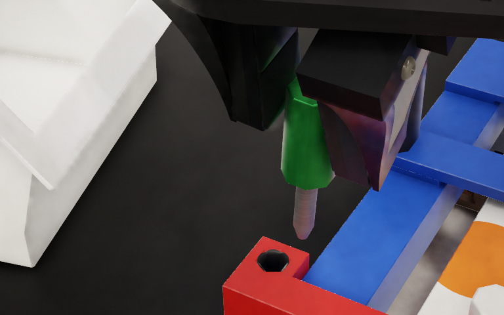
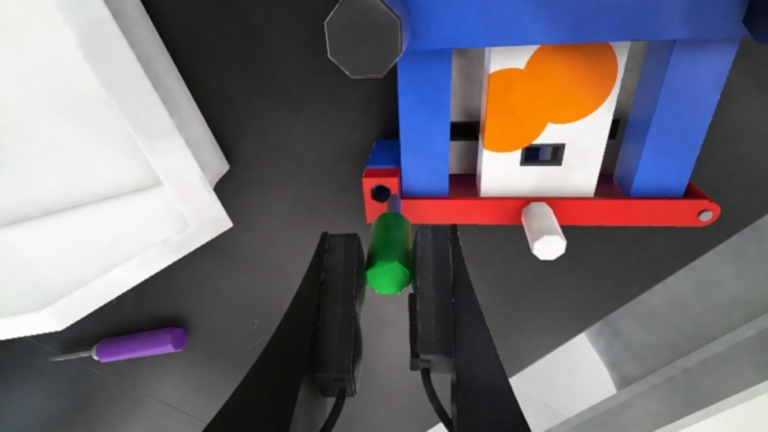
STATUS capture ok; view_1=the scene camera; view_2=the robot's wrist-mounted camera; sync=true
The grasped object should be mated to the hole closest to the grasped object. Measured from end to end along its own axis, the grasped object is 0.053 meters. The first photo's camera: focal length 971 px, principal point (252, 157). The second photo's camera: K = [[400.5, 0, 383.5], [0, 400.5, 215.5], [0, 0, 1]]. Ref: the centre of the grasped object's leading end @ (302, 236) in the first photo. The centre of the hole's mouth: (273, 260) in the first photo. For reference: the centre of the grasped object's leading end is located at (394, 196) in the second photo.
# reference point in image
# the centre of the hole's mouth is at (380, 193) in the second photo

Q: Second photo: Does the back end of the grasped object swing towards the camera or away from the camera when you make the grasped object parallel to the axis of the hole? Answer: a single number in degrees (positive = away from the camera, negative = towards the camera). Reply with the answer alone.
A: +1

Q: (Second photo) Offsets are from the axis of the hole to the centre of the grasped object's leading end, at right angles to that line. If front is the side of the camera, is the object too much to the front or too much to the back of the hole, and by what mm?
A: Too much to the front, 5.8 mm.

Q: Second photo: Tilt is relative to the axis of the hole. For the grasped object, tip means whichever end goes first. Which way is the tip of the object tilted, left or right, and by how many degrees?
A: Left, 3 degrees

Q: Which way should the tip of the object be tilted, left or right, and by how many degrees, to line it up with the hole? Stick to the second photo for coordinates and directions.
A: Right, 3 degrees

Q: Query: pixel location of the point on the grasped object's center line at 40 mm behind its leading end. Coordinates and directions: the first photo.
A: (312, 128)

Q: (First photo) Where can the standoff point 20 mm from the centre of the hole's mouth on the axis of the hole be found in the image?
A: (273, 209)

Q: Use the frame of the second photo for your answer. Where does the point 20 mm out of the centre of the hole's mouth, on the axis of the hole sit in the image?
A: (374, 216)

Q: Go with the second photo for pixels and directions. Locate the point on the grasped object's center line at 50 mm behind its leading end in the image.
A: (388, 272)

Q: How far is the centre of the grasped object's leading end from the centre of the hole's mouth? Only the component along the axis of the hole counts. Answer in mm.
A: 9.7 mm

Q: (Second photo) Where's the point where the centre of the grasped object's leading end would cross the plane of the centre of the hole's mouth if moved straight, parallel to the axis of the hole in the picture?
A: (397, 185)

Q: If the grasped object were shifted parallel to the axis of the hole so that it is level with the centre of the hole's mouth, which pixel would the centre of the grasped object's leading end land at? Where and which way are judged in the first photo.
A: (301, 260)
